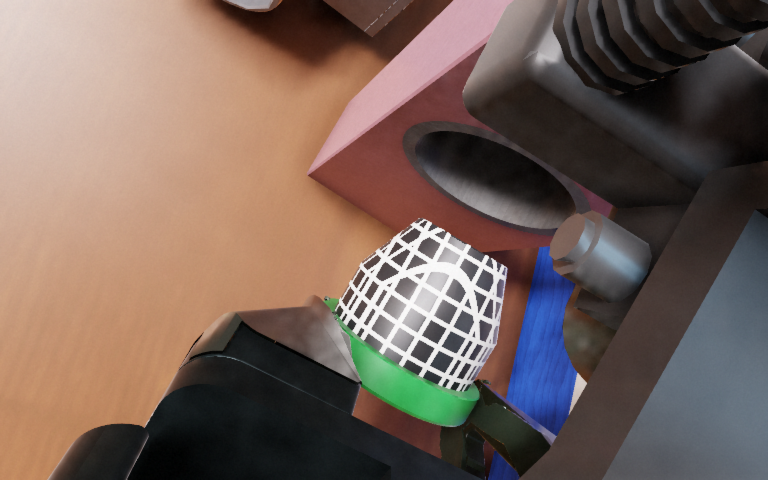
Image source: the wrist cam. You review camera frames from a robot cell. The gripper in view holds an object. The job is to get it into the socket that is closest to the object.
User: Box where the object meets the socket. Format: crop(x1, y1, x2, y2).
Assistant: crop(300, 0, 750, 450)
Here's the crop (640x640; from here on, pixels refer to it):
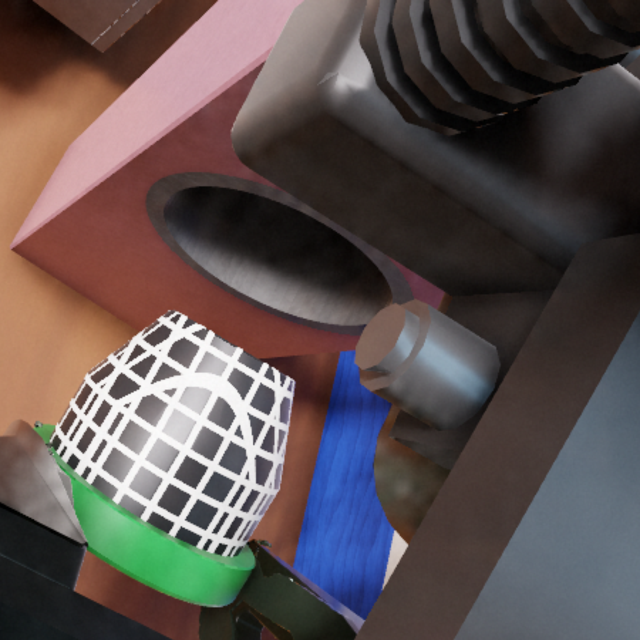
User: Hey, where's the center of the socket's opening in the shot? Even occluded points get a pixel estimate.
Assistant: (272, 261)
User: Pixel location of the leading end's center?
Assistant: (233, 344)
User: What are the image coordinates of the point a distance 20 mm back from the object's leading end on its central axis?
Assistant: (174, 442)
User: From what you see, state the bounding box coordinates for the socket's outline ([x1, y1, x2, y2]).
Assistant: [164, 186, 392, 325]
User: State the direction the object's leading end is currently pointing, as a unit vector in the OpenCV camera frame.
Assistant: [0.51, -0.86, -0.06]
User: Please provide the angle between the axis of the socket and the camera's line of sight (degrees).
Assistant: 67°
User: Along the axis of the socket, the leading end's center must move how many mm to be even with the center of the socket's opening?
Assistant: 18.2 mm
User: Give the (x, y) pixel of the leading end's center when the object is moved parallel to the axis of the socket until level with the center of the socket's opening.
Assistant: (277, 257)
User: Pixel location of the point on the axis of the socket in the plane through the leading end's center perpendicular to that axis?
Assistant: (229, 347)
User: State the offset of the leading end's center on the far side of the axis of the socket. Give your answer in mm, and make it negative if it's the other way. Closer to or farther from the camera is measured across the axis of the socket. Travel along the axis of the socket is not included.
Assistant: -2.5
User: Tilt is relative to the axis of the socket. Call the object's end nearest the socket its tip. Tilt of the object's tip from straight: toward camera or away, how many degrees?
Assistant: Toward, 17°
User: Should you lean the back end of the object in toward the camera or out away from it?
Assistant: toward
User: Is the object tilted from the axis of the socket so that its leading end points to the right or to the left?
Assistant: right
